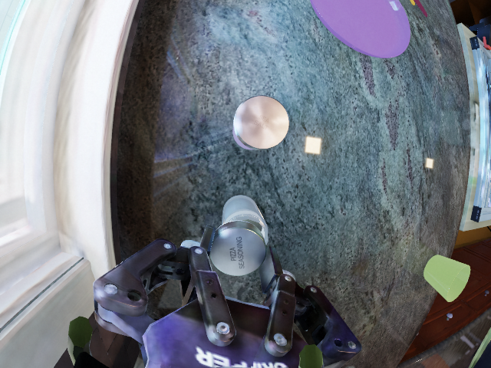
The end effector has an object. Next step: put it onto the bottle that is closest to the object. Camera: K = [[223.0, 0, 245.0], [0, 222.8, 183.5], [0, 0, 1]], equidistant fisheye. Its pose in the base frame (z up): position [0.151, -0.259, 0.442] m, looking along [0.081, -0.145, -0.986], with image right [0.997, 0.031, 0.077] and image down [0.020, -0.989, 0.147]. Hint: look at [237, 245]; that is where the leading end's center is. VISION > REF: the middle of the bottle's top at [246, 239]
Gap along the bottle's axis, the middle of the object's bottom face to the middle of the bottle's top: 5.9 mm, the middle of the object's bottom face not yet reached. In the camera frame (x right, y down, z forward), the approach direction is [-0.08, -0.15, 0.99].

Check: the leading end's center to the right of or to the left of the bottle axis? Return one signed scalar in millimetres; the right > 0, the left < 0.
-7.9
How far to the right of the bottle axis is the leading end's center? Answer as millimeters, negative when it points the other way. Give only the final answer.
-7.9
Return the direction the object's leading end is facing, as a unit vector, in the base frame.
[-0.01, 0.06, -1.00]
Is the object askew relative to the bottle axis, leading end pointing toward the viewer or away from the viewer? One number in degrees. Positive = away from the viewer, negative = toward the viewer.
-4
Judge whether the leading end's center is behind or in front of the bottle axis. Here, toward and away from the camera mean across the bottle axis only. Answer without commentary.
behind
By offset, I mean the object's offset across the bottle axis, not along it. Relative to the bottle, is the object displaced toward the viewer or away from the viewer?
Away from the viewer
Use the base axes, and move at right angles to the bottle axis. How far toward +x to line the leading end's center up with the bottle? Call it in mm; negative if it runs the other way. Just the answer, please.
+7.5
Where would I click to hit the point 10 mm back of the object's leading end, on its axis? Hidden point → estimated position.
[238, 250]
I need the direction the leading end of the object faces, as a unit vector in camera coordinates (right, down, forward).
[-0.08, -0.21, 0.97]
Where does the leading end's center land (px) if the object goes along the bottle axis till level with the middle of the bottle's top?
[237, 242]
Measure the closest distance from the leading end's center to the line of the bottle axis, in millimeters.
8.0 mm
